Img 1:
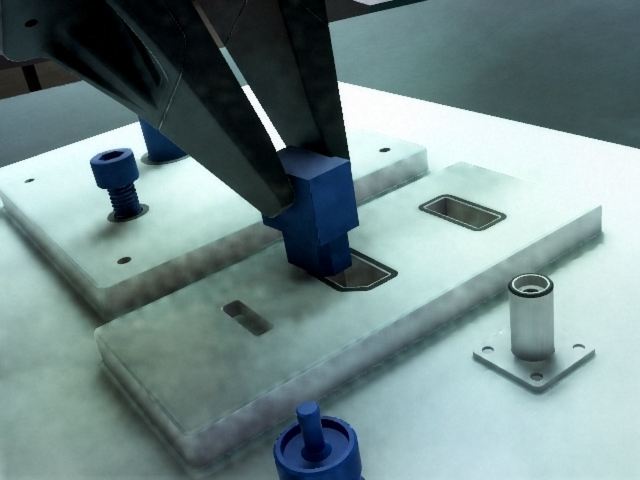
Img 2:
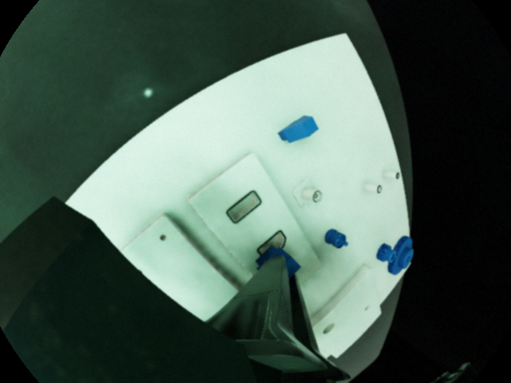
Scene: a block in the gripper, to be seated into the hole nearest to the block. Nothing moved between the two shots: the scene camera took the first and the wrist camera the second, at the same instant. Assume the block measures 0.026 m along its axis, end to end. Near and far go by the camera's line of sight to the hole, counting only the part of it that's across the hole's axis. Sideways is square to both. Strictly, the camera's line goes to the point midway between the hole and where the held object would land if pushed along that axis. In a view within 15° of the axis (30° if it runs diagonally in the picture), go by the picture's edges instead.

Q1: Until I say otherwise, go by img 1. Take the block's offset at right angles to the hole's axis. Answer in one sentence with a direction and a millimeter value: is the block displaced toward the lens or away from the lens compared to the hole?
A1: It is displaced 5.3 mm away from the lens.

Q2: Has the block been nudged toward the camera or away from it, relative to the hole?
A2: Away from it

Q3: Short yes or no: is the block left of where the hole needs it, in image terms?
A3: Yes
